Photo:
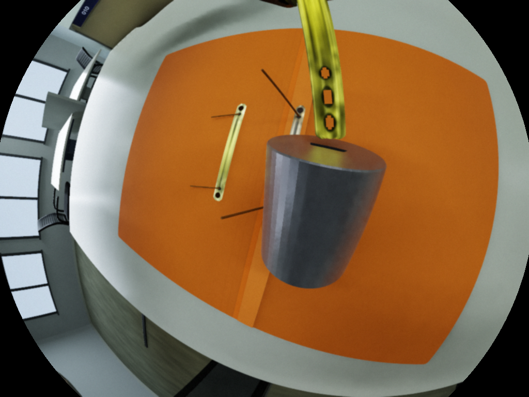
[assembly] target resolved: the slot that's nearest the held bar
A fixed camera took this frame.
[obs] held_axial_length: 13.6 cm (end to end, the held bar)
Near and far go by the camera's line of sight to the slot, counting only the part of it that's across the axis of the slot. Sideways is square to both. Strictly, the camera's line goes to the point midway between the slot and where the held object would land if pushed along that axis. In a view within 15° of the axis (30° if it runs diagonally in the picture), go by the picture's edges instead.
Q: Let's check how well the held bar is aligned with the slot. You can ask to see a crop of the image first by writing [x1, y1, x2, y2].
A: [220, 10, 390, 180]
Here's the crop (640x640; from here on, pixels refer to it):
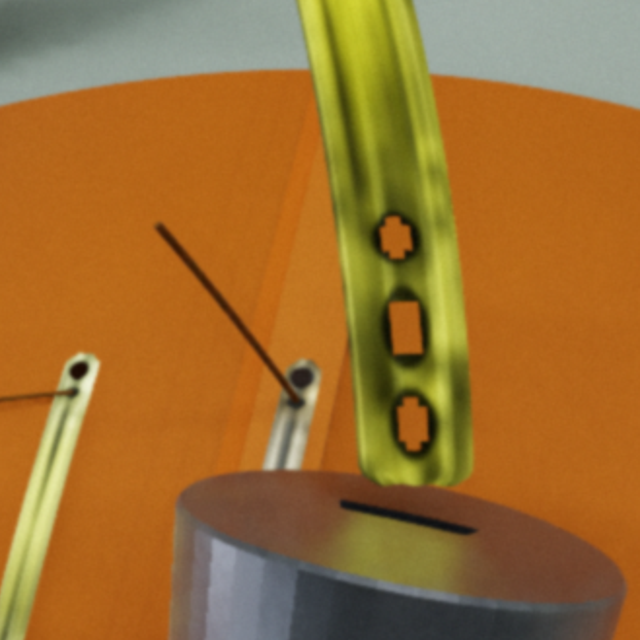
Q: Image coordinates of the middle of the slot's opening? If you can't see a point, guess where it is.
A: (406, 517)
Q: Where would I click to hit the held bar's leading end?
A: (415, 485)
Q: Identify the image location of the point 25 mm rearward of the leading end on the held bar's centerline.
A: (398, 267)
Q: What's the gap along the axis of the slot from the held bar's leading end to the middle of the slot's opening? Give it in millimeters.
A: 4 mm
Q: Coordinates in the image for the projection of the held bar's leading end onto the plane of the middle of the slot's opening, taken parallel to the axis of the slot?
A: (410, 514)
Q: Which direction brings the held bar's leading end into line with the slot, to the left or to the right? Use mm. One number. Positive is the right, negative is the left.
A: 0
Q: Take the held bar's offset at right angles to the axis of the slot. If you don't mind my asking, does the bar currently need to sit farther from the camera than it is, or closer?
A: closer
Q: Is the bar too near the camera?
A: No
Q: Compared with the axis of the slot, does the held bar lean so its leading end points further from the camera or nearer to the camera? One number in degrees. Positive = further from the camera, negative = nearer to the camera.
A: -2
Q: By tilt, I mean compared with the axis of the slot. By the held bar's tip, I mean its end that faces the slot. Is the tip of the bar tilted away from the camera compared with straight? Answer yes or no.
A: no
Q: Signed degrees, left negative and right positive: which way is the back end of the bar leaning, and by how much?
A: -11°
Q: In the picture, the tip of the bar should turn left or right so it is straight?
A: left
